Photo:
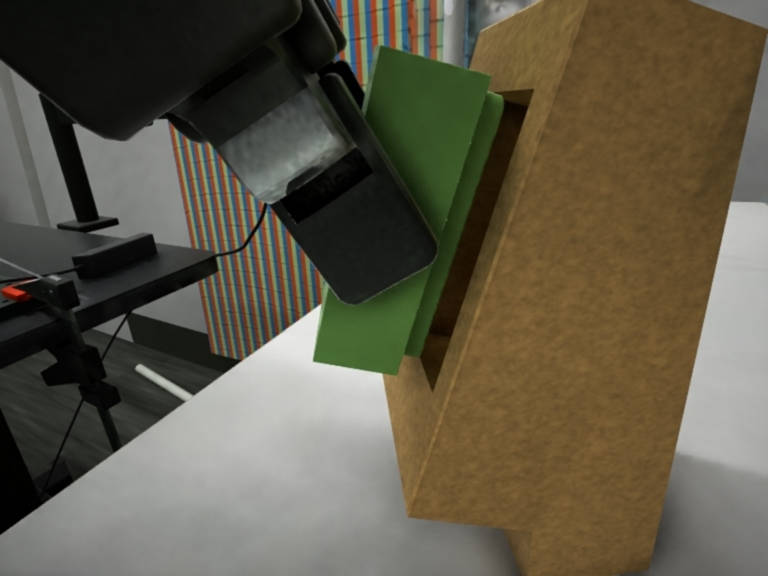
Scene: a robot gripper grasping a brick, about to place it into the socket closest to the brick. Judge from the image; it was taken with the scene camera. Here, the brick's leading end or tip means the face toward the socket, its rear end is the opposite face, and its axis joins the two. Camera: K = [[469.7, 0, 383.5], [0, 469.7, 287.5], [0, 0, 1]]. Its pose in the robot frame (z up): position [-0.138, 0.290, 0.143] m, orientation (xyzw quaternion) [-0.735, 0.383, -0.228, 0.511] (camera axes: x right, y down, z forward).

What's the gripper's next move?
Turn the brick 7° counterclockwise, as seen from its rear end. Move the brick 1.9 mm down in the image and 1.5 mm away from the camera. Then guide it straight in.
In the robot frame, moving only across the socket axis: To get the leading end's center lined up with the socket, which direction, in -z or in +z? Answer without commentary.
-z
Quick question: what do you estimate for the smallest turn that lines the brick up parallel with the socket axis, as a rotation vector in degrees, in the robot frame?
[1, 0, 1]
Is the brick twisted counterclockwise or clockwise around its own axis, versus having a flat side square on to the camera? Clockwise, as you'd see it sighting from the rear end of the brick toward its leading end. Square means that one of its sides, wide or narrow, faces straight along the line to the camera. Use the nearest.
clockwise
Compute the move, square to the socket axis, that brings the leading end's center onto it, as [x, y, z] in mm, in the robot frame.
[0.4, 1.2, -2.1]
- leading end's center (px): [446, 226]
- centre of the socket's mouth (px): [457, 237]
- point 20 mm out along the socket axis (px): [374, 218]
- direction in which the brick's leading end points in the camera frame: [0.97, 0.19, 0.15]
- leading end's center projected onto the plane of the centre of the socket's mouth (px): [461, 229]
